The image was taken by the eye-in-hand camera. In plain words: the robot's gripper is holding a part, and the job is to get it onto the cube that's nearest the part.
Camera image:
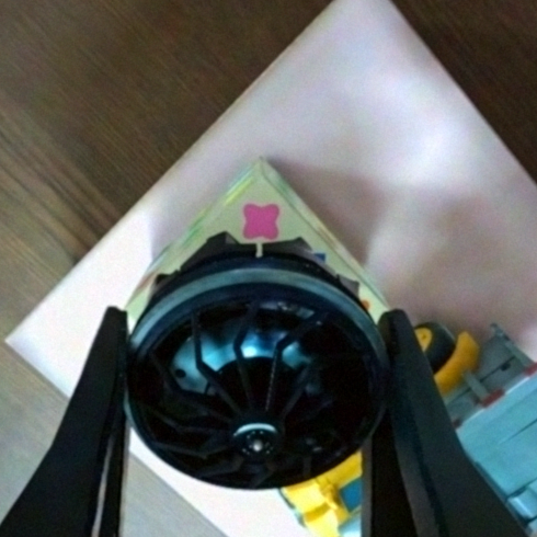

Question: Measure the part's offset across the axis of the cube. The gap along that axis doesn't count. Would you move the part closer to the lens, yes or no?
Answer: No
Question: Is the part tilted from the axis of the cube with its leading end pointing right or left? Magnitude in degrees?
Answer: 1° left
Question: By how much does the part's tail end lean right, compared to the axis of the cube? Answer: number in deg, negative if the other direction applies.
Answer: 1
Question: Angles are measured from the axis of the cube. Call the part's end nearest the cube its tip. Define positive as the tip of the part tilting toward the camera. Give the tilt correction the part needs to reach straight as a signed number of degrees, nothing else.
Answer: -13
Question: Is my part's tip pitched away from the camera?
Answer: No.
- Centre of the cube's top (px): [258, 314]
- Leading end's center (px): [254, 329]
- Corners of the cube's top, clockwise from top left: [120, 311], [262, 171], [397, 317], [254, 437]
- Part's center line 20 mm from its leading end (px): [257, 383]
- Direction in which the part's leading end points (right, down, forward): [0.00, -0.55, 0.84]
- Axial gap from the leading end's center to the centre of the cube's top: 40 mm
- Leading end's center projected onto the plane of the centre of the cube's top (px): [253, 281]
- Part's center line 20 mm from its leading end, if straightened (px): [254, 363]
